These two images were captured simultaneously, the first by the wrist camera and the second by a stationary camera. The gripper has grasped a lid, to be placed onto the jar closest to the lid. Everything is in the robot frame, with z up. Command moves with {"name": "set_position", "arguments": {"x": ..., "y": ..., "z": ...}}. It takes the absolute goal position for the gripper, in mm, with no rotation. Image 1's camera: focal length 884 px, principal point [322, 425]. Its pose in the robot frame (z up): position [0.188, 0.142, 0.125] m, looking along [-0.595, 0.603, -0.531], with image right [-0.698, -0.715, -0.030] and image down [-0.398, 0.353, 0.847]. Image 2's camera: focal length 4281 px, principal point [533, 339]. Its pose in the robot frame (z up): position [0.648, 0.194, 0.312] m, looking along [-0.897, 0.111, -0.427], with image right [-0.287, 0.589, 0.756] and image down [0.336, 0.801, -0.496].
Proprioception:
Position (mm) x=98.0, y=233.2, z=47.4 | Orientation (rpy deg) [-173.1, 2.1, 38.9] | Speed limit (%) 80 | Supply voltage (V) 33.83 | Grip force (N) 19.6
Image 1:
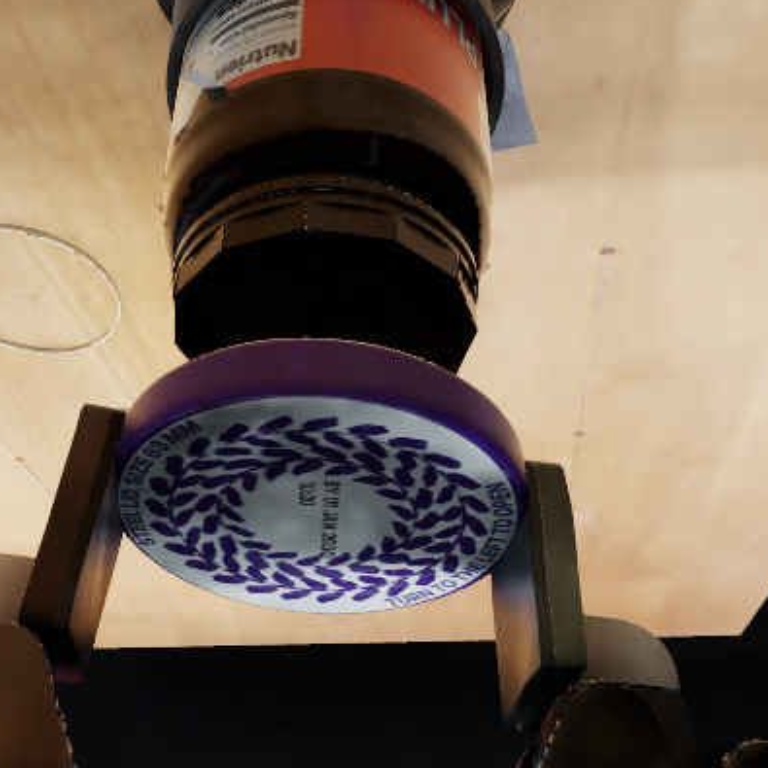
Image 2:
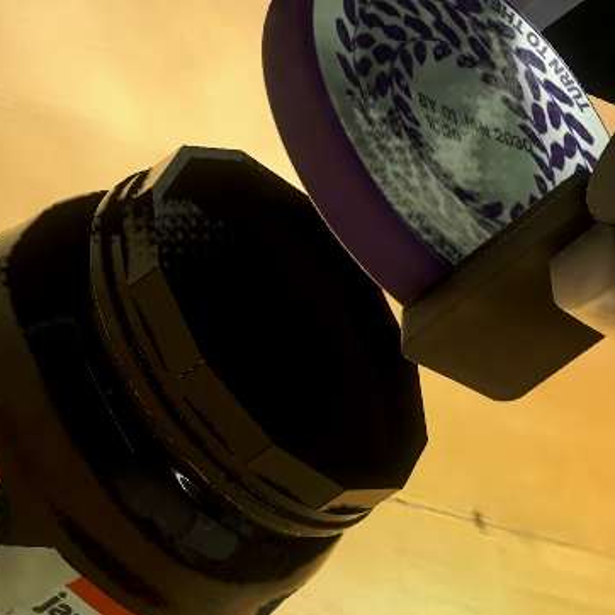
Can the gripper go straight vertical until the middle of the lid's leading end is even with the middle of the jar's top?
{"name": "set_position", "arguments": {"x": 98.0, "y": 233.2, "z": 11.6}}

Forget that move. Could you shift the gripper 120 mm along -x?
{"name": "set_position", "arguments": {"x": -22.0, "y": 233.2, "z": 47.4}}
